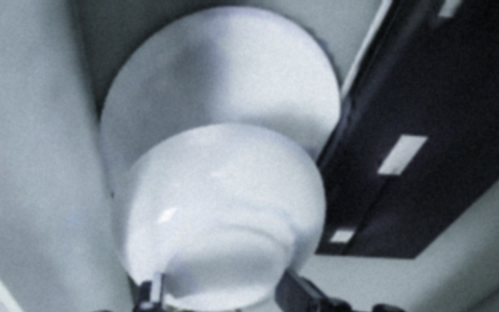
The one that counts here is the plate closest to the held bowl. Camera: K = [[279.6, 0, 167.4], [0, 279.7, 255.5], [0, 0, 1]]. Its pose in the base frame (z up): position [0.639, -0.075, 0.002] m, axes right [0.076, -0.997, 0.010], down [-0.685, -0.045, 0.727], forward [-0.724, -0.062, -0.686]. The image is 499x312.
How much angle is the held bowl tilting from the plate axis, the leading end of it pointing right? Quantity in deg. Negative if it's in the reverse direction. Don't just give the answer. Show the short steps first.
Leading end at (213, 230)
30 mm back along its center line: (220, 264)
If it were straight, that would be at (220, 264)
The difference has a component of 0.6 px right
At about 1.76 px/mm, that's 0.6 / 1.76 = 0.3 mm
Its back end leans asin(0.3 / 30) = 1° that way, so its leading end points left
So: -1
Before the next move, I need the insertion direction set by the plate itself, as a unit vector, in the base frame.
[0.00, 0.00, -1.00]
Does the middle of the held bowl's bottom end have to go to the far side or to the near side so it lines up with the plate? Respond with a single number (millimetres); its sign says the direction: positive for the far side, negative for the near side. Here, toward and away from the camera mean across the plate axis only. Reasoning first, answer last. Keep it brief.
Leading end at (213, 230), plate at (215, 160)
Gap along the axis ≈ 51.6 mm
Pushed straight in, it lands at (205, 186)
Its miss has a component of 22.6 px to the far side
Scale that way ≈ 1.18 px/mm
Offset = 22.6 / 1.18 = 19.2 mm
So: -19.2
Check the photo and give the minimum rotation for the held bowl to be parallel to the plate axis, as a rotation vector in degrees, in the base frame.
[-1, -1, 0]
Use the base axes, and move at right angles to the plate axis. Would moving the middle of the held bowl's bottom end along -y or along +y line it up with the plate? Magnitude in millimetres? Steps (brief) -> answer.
Move right ≈ 11.1 mm, along [0.36, -0.93, 0.00]
Move to the far side ≈ -19.2 mm, along [-0.93, -0.36, 0.00]
y: 11.1 × -0.93 + -19.2 × -0.36 = -3.4 mm
So: 3.4 mm -y
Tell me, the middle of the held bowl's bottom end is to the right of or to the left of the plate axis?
Left
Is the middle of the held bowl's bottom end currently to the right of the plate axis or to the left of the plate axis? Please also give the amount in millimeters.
11.1 mm left
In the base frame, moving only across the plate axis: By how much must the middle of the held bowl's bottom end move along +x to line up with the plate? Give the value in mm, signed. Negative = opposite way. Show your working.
Move right ≈ 11.1 mm, along [0.36, -0.93, 0.00]
Move to the far side ≈ -19.2 mm, along [-0.93, -0.36, 0.00]
x: 11.1 × 0.36 + -19.2 × -0.93 = 21.9 mm
So: 21.9
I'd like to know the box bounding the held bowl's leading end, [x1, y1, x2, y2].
[109, 124, 323, 292]
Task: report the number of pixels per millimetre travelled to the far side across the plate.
1.3
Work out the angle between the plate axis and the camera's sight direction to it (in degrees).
29
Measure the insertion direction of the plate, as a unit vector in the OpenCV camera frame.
[-0.01, -0.73, 0.69]
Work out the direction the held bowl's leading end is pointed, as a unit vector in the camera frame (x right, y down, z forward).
[-0.02, -0.72, 0.69]
